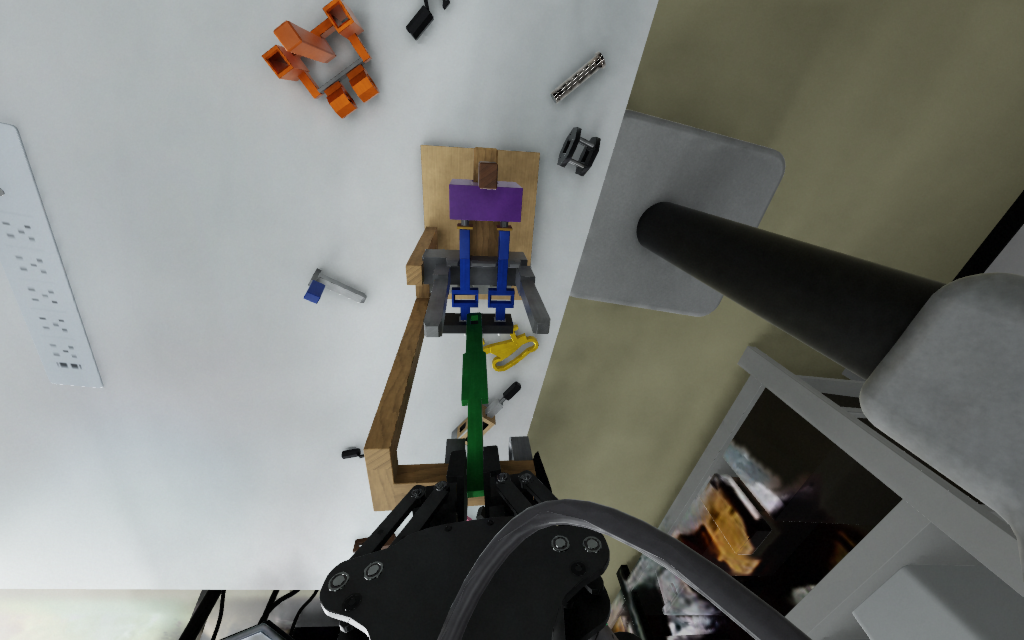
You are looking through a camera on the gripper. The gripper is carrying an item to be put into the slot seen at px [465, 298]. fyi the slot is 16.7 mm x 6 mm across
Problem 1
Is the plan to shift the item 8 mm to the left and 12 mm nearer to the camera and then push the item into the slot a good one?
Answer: Not yet. Tilt the item's back end 5.8° nearer to the camera, pivoting on its leading end. Roll it 5.8° clockwise, as seen from its back end. Then make that move, and push it straight in.
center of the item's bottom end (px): (474, 313)
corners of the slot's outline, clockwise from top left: (454, 294), (475, 295), (475, 302), (454, 302)
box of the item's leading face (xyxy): [468, 311, 480, 315]
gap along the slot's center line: 4 mm
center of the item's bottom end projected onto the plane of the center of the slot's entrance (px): (474, 311)
